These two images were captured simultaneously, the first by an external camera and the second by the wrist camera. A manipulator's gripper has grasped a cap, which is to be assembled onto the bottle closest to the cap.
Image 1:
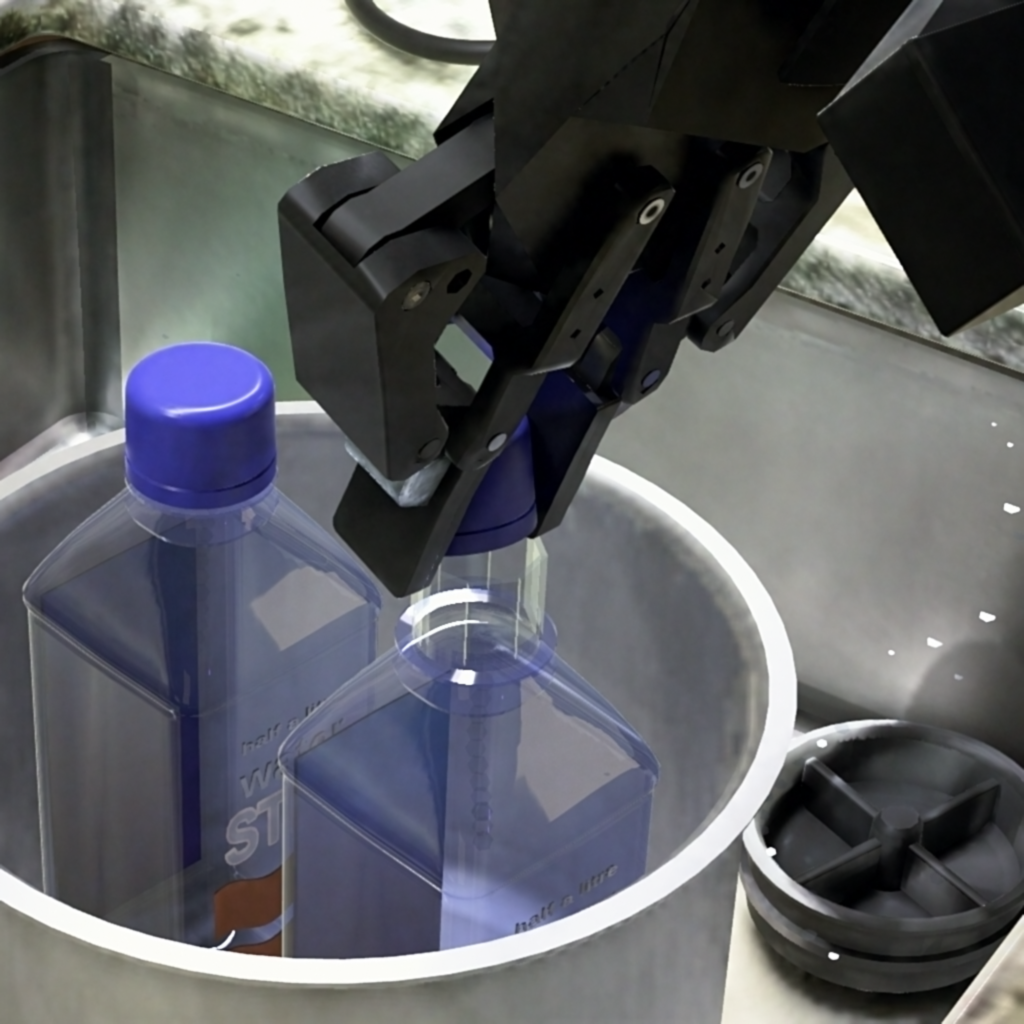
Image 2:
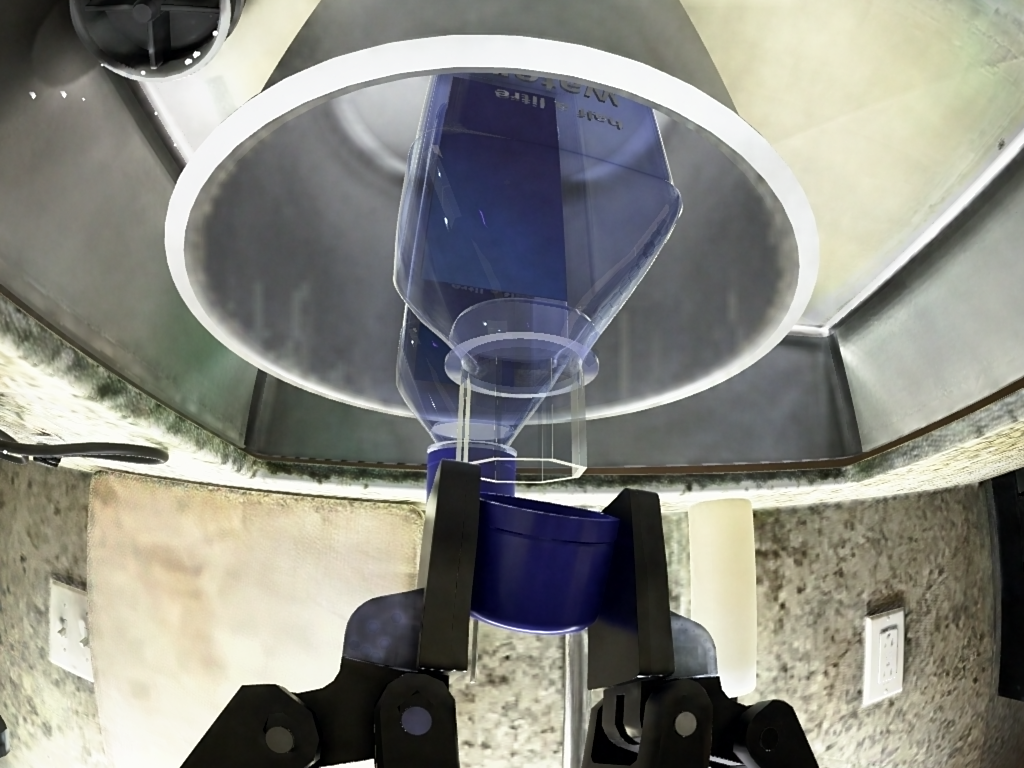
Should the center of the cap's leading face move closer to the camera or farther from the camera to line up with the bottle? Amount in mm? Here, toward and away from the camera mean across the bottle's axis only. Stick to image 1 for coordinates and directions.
2.0 mm farther
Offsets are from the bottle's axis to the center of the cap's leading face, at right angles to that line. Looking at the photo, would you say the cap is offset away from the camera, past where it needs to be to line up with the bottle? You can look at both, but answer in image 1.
No
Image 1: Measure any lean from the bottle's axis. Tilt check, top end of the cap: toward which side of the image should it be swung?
Right
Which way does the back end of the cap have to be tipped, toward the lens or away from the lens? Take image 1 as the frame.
Toward the lens
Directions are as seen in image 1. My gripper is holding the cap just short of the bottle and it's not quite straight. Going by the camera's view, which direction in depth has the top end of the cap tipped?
Away from the camera
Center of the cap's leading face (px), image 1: (454, 525)
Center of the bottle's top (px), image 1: (480, 546)
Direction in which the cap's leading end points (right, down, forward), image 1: [0.05, 0.93, 0.36]
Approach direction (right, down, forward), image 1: [-0.04, 0.82, 0.58]
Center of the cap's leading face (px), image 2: (541, 505)
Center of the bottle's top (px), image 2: (520, 472)
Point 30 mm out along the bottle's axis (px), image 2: (518, 627)
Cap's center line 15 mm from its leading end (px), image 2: (527, 577)
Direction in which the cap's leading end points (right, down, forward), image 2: [0.18, -0.97, 0.16]
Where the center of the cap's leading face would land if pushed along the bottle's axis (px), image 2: (541, 475)
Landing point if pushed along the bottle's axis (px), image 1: (453, 551)
